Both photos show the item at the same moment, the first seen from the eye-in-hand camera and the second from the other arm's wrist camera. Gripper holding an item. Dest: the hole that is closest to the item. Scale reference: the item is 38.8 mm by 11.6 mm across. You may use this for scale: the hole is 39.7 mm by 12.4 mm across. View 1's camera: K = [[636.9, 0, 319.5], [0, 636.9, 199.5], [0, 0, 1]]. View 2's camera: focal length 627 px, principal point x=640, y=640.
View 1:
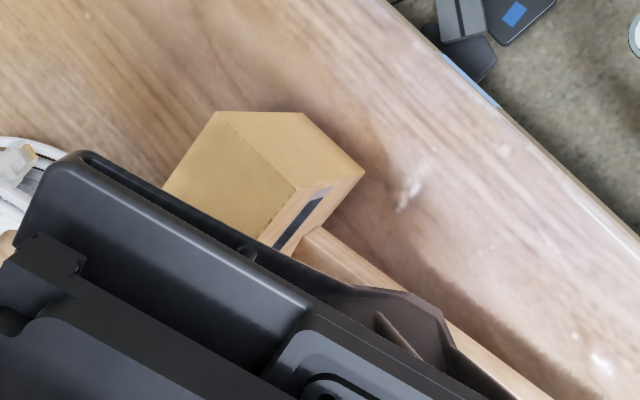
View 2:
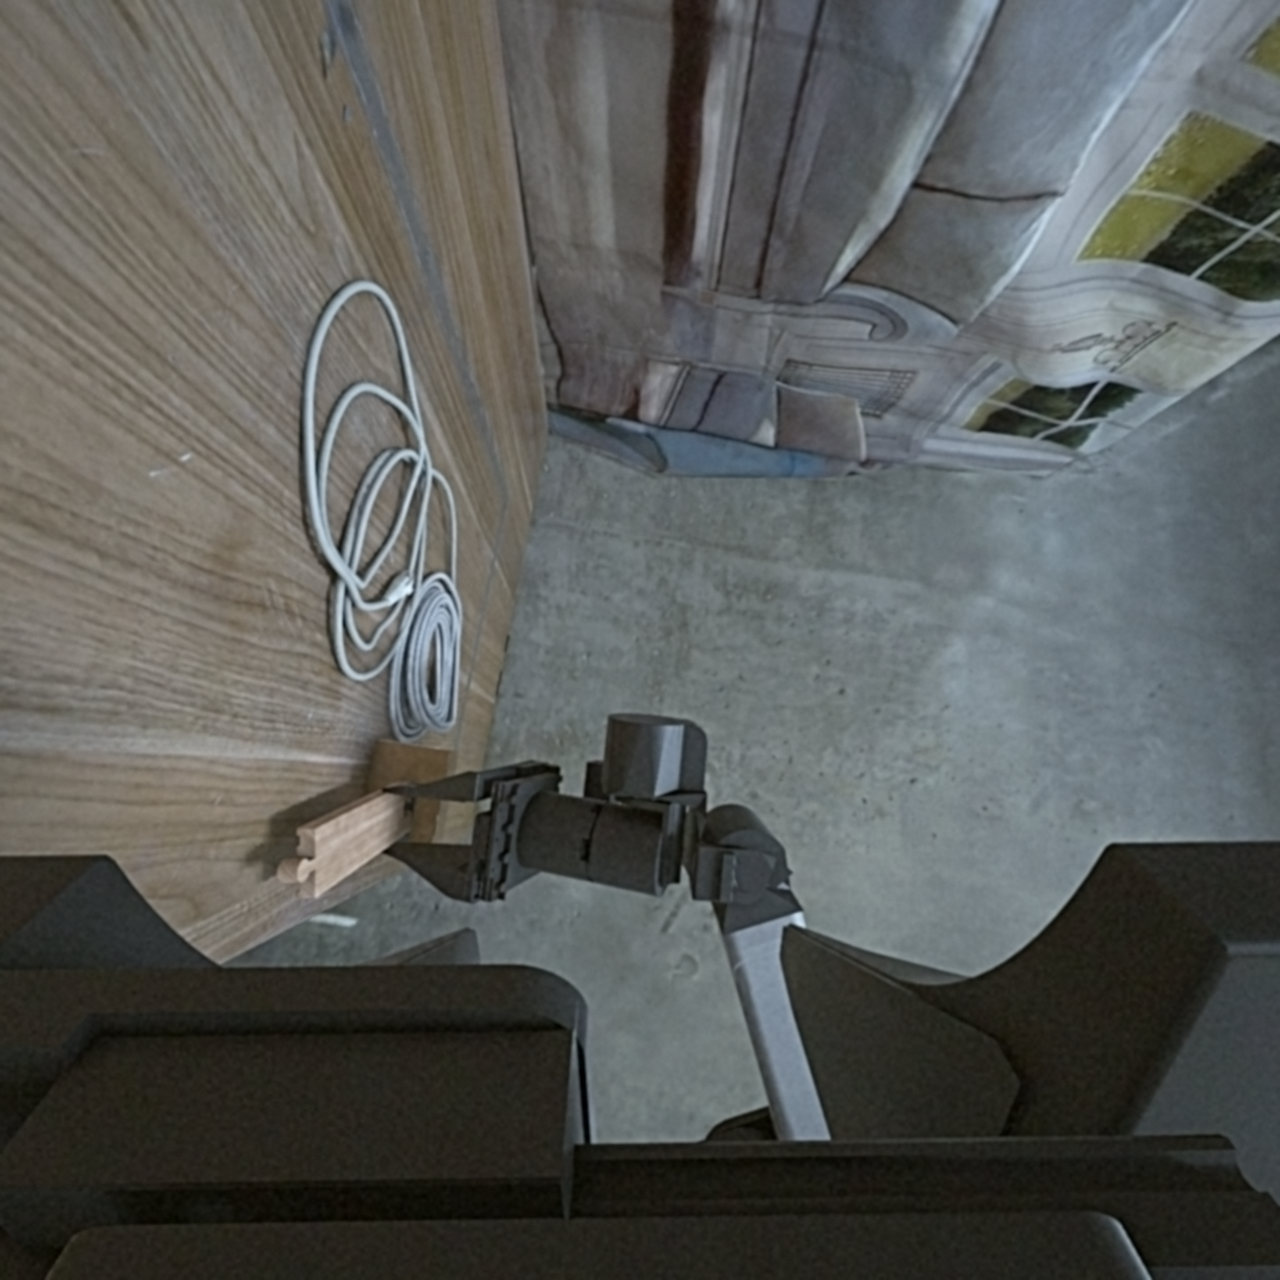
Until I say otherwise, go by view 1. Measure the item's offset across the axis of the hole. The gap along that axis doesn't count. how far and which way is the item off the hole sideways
6.1 mm left
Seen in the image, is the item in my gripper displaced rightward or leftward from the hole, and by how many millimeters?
Leftward, 6.1 mm
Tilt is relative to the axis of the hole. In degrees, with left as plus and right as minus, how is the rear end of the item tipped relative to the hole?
-7°
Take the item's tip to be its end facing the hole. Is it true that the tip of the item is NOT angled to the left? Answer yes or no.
no
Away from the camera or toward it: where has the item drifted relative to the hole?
Away from it
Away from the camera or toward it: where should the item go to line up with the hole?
Toward it
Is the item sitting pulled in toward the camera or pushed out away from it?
Pushed out away from the camera, 2.1 mm.
